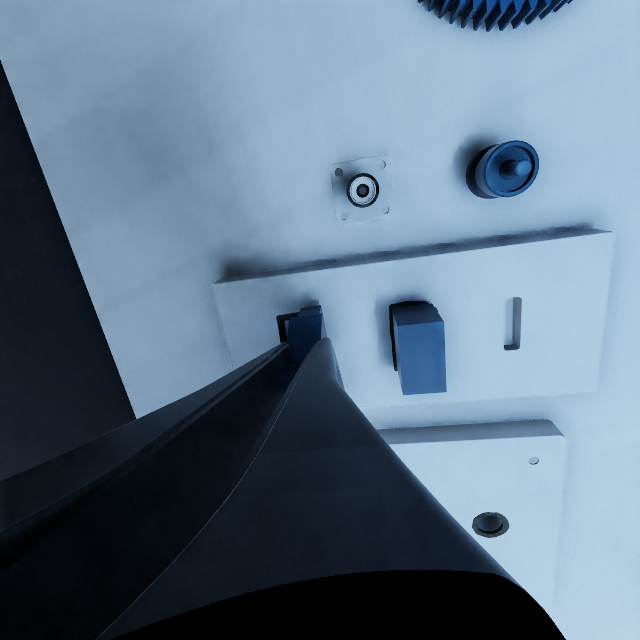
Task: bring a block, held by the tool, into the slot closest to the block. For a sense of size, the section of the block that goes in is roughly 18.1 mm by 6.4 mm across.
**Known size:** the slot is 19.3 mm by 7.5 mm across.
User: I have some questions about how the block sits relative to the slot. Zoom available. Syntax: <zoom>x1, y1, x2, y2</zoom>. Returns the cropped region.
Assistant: <zoom>240, 250, 420, 430</zoom>
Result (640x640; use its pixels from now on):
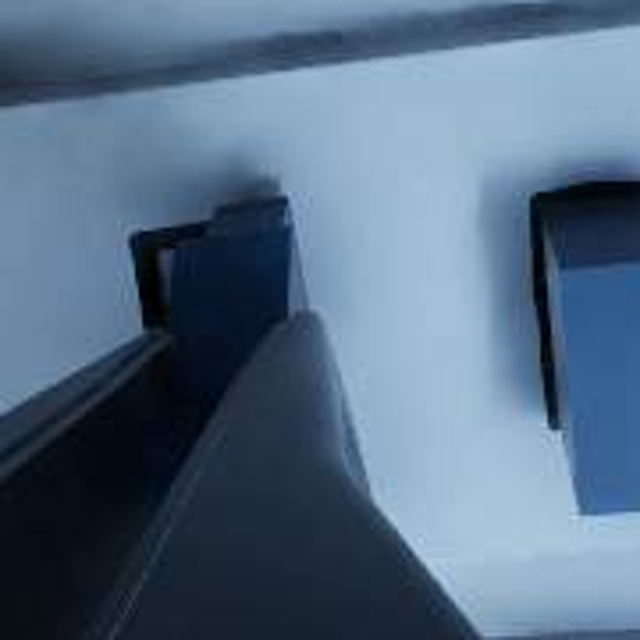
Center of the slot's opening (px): (211, 343)
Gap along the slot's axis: 3.4 mm
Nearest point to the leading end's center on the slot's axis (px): (205, 359)
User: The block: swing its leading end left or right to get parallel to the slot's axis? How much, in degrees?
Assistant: 2 degrees right
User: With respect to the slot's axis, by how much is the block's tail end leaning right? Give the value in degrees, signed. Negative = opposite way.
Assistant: 2
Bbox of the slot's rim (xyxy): [153, 242, 267, 439]
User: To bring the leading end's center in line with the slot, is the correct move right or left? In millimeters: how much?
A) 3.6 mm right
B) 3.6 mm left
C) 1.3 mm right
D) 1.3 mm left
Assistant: B
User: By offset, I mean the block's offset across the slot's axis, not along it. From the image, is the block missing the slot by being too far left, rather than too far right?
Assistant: No
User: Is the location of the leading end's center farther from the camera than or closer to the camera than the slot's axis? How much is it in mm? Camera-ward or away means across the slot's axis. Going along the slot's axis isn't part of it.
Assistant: 8.0 mm closer
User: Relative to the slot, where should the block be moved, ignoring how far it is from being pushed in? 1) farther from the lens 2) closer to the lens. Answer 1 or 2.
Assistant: 1
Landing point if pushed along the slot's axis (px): (275, 281)
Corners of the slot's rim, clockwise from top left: (153, 250), (234, 242), (267, 432), (190, 439)
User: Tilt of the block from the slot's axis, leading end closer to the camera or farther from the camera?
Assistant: Closer
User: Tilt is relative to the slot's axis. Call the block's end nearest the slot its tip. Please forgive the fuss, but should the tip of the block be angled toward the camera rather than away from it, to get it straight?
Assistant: No
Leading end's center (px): (271, 295)
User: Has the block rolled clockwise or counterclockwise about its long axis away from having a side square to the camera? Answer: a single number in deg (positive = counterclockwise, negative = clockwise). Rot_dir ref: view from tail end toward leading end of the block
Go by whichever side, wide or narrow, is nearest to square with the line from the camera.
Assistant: 22
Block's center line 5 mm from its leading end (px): (265, 322)
